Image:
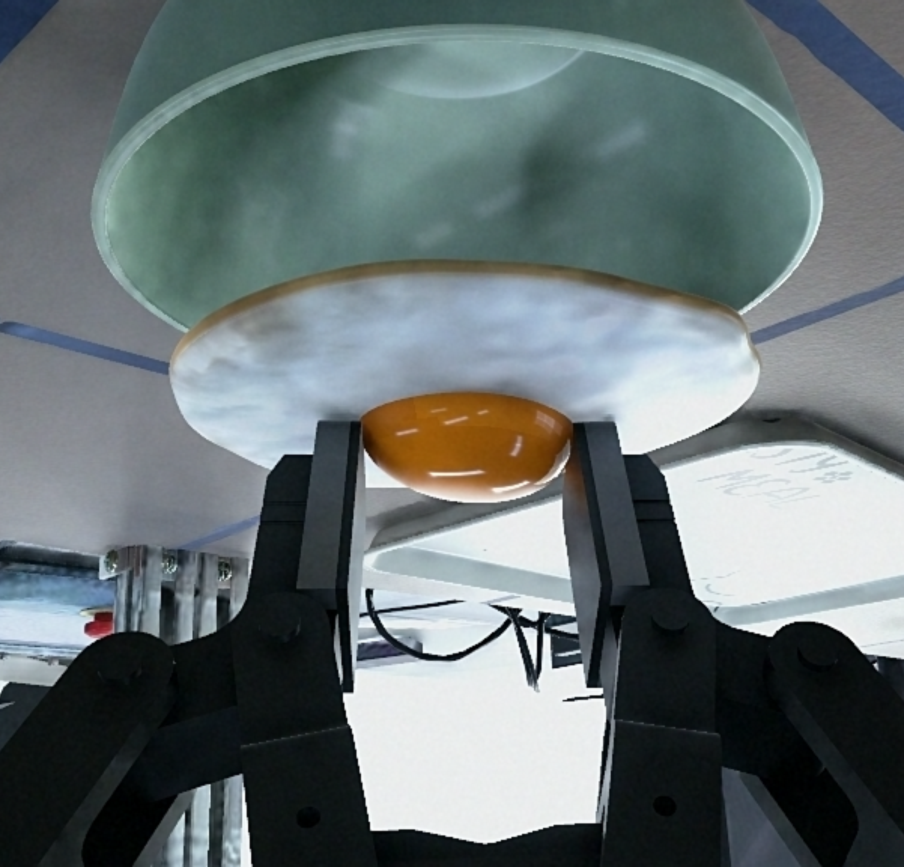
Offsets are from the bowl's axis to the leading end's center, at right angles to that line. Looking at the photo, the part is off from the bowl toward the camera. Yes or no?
Yes
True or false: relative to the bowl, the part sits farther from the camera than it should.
False
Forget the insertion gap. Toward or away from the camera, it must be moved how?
Away from the camera
